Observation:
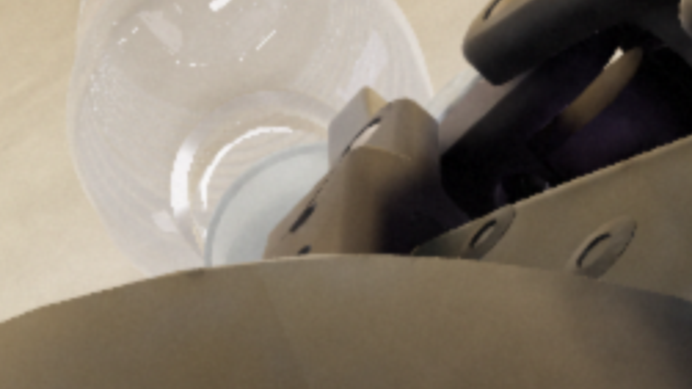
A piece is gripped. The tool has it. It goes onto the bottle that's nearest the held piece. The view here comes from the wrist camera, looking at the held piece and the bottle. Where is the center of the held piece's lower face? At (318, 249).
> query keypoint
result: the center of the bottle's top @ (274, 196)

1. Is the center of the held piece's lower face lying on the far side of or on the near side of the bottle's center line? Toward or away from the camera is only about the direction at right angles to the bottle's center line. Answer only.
Near side

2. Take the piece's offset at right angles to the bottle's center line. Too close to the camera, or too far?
Too close.

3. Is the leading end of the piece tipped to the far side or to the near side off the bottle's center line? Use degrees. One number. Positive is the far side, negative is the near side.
-3
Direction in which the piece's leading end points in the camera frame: [-0.09, -0.42, 0.90]
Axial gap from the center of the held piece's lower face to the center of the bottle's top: 34.9 mm
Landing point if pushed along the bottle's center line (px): (288, 168)
